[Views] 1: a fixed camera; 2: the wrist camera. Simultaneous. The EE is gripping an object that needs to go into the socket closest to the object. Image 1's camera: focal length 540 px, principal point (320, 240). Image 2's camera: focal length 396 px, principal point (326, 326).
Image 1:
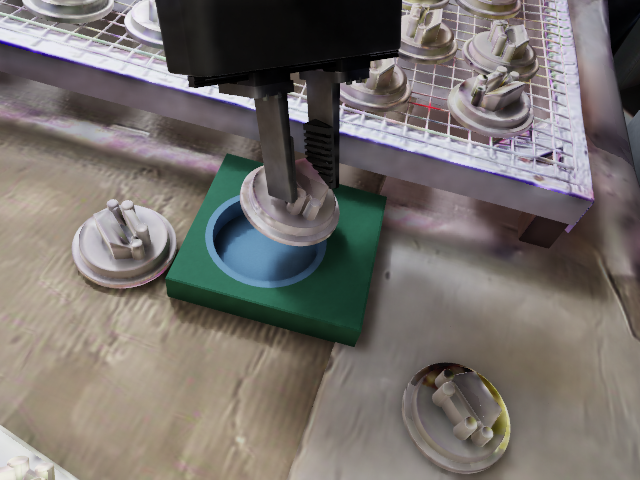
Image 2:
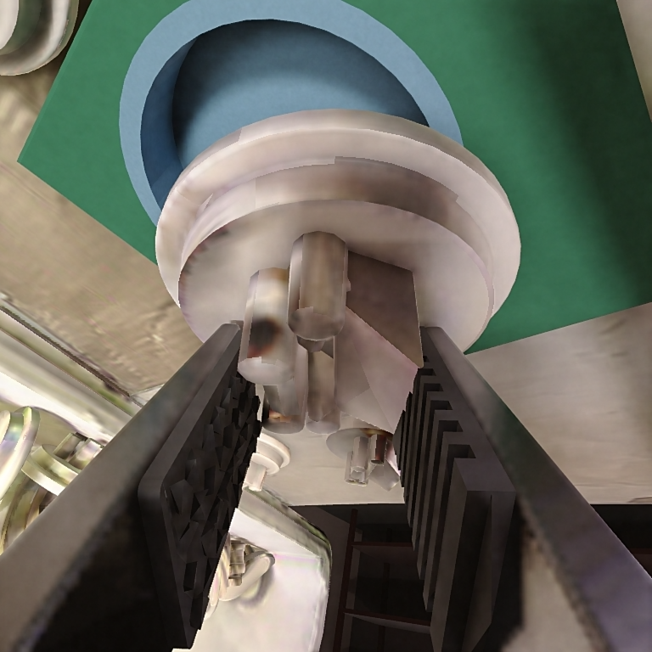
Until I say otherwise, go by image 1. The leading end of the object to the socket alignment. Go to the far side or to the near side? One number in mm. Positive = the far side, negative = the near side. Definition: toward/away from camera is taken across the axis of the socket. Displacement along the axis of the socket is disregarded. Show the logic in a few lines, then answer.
Image 1: leading end at (289, 205), socket at (267, 236)
Image 2: leading end at (335, 274), socket at (288, 202)
Let g be the gap along the axis, d the offset away from image 1's camera, and s the offset to the right in image 1
s ≈ 11.8 mm
In image 1 it looks 22.2 mm out along the axis: 0.61 g + 0.79 d - 0.02 s = 22.2
In image 2 it looks 8.8 mm out along the axis: 0.6 g - 0.77 d + 0.23 s = 8.8
Solving: g = 23.4 mm, d = 10.3 mm
=> -10.3

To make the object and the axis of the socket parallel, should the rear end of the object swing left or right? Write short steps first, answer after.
Leading end at (289, 205)
20 mm back along its center line: (298, 185)
If it were straight, that would be at (293, 184)
The difference has a component of 5.3 px right
At about 1.58 px/mm, that's 5.3 / 1.58 = 3.4 mm
Its rear end leans asin(3.4 / 20) = 10° that way, so its leading end points left
=> left

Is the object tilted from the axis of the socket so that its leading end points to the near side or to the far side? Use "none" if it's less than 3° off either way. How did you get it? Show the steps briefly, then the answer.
Leading end at (289, 205)
20 mm back along its center line: (298, 185)
If it were straight, that would be at (293, 184)
The difference has a component of 0.6 px to the far side
At about 1.15 px/mm, that's 0.6 / 1.15 = 0.5 mm
Its rear end leans asin(0.5 / 20) = 1° that way, so its leading end points to the near side
=> none
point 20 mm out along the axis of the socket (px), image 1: (269, 217)
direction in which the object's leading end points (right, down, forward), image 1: [-0.32, 0.59, 0.74]
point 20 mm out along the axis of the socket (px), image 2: (265, 255)
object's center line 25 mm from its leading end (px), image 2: (331, 387)
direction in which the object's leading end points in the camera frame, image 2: [0.04, -0.83, 0.56]
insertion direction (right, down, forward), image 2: [0.18, -0.76, 0.62]
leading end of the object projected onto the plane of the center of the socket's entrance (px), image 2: (351, 208)
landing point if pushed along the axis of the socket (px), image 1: (285, 227)
